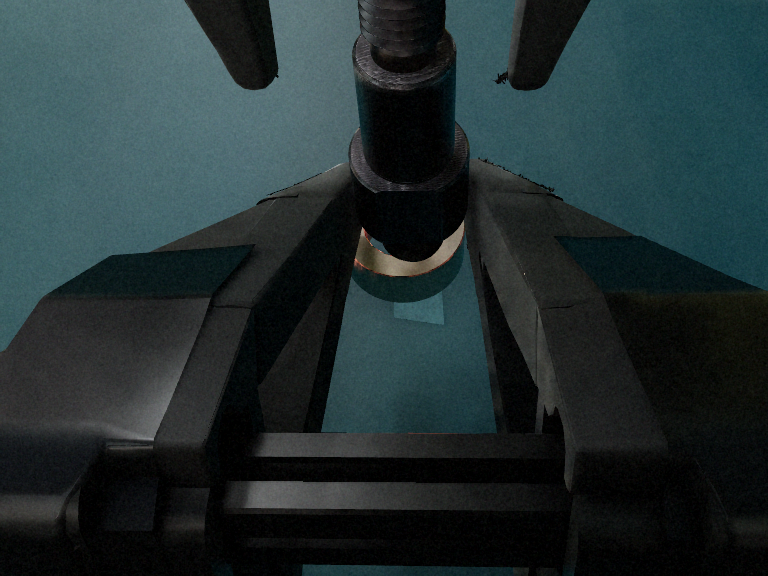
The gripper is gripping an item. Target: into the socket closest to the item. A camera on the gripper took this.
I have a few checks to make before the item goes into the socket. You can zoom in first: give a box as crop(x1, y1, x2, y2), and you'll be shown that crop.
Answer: crop(230, 50, 550, 370)
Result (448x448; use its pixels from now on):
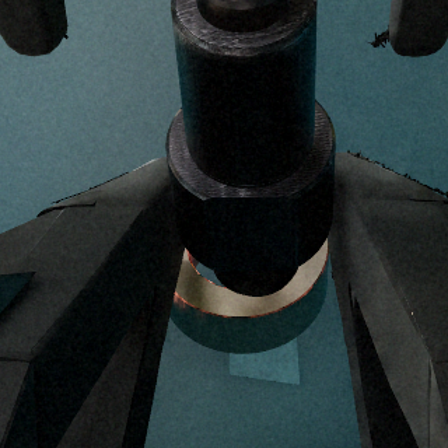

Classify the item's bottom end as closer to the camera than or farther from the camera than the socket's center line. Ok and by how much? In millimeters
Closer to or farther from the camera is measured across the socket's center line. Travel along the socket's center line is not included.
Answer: 7 mm closer

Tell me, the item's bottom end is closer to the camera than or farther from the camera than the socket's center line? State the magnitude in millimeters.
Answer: 7 mm closer
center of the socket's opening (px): [241, 243]
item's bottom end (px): [254, 265]
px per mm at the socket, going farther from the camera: 5.8
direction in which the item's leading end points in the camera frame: [0.05, 0.51, 0.86]
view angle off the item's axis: 34°
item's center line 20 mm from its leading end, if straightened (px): [250, 174]
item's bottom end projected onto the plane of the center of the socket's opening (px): [255, 286]
